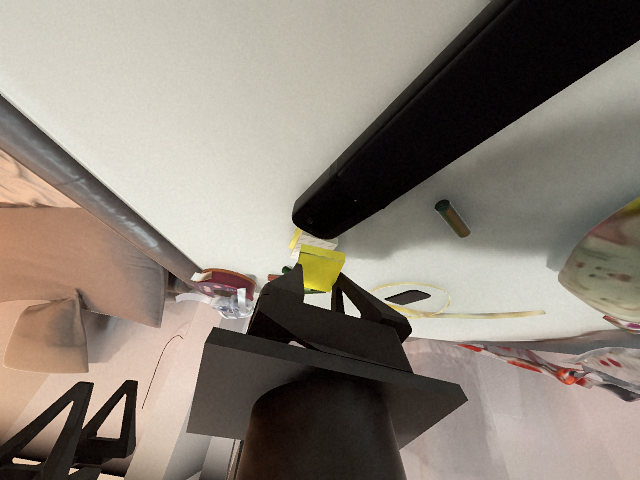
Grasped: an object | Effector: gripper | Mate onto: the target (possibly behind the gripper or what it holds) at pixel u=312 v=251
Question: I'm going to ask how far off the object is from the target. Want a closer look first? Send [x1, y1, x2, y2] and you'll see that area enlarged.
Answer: [240, 150, 390, 300]
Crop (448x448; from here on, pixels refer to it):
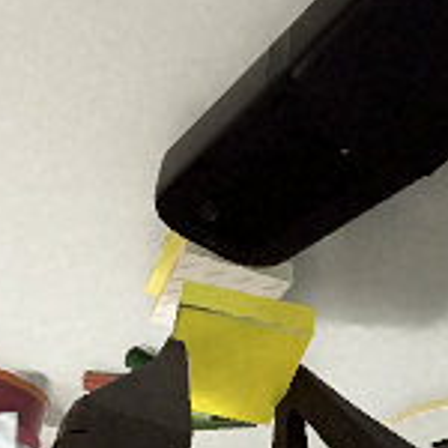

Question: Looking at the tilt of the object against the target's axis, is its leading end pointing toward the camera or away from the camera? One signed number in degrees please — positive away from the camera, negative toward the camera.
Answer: 11

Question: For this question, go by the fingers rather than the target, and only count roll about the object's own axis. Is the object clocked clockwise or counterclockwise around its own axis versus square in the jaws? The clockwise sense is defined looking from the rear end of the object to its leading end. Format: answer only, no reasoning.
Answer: Counterclockwise

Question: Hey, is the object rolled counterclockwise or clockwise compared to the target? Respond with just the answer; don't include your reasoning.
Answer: Counterclockwise

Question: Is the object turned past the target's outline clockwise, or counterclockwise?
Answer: counterclockwise

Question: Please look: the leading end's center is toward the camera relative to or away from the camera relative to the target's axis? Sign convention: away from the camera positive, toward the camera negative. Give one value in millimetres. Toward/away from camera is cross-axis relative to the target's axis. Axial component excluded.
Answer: -21.6

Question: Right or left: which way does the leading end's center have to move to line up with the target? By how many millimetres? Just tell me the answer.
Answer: Left, 7.2 mm

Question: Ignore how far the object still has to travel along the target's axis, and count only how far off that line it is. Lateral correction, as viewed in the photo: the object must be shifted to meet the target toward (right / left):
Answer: Left

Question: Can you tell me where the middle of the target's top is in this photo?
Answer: (215, 303)

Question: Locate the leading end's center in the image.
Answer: (231, 347)

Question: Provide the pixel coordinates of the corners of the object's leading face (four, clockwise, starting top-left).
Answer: (183, 278), (315, 307), (271, 403), (162, 380)

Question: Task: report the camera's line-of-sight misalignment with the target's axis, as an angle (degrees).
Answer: 59°

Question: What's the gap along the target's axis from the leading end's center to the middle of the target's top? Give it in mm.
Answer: 26.7 mm

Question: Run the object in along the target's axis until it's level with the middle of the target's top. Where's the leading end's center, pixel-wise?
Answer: (241, 272)
